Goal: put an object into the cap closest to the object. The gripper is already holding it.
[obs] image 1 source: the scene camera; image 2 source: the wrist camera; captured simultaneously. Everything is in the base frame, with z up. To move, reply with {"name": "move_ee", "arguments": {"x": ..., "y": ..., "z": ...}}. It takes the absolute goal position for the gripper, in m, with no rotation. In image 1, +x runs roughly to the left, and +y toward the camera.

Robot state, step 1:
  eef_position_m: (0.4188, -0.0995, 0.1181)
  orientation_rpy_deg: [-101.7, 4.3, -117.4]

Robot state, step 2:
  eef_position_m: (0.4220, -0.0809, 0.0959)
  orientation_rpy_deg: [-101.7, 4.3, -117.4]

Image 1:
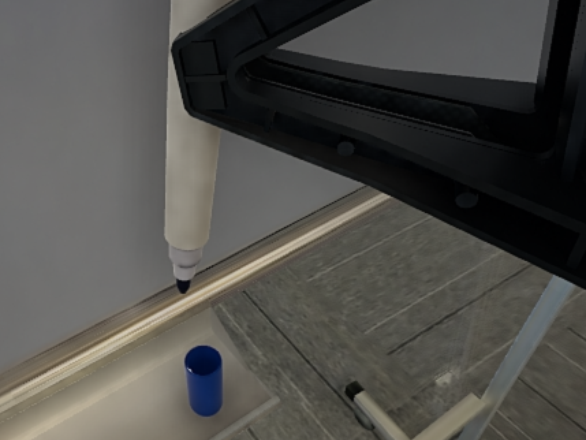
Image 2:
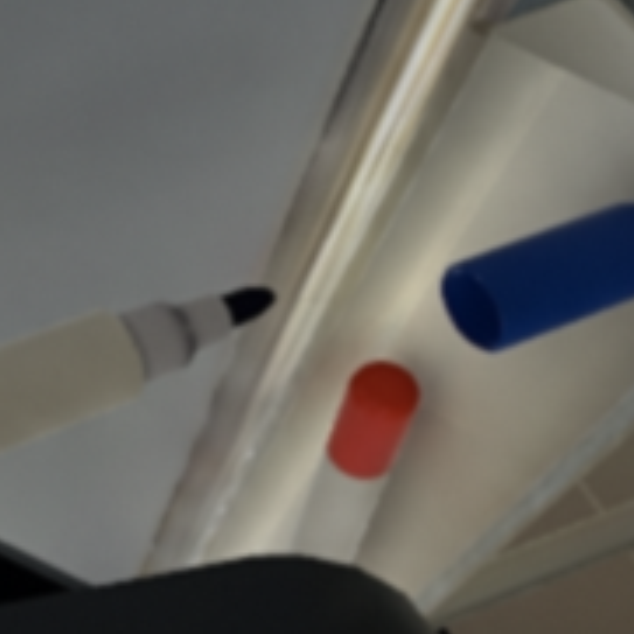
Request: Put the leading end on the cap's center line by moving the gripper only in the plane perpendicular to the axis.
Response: {"name": "move_ee", "arguments": {"x": 0.4184, "y": -0.0715, "z": 0.0959}}
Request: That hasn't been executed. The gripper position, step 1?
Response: (0.4188, -0.0995, 0.1181)
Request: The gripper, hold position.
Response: {"name": "move_ee", "arguments": {"x": 0.4220, "y": -0.0809, "z": 0.0959}}
